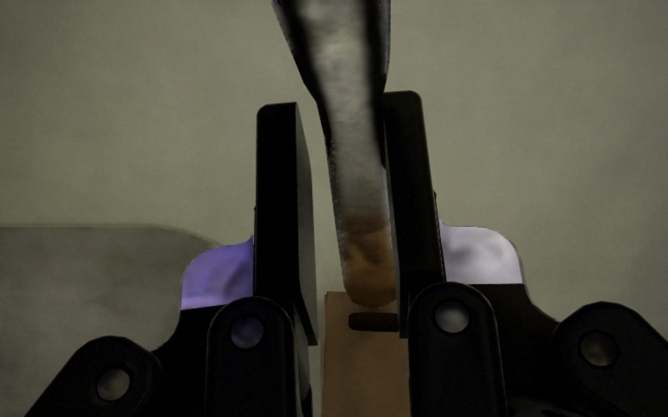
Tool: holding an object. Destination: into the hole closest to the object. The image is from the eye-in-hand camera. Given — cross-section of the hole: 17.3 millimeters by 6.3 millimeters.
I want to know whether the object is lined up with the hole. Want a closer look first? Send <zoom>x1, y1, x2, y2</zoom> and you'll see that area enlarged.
<zoom>260, 140, 490, 370</zoom>
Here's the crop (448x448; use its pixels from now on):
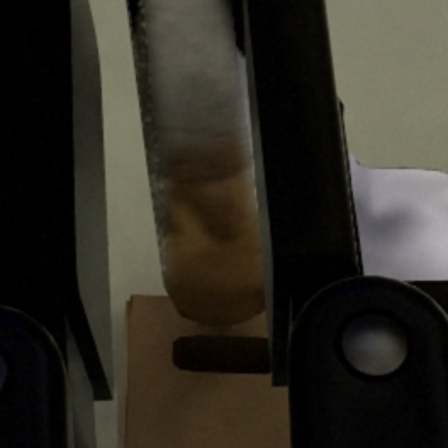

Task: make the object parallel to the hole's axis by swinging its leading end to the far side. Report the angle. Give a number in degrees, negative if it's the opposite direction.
-13.8

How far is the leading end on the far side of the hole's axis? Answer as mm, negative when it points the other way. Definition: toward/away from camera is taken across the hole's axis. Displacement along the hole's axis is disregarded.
4.3
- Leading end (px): (225, 316)
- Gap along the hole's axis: 3.5 mm
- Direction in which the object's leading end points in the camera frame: [0.09, 0.42, 0.91]
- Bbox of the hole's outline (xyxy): [172, 335, 288, 374]
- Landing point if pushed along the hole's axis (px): (224, 328)
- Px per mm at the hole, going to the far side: 5.9

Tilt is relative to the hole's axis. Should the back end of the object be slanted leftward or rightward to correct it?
It should be slanted rightward.

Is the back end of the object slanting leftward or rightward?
It slants leftward.
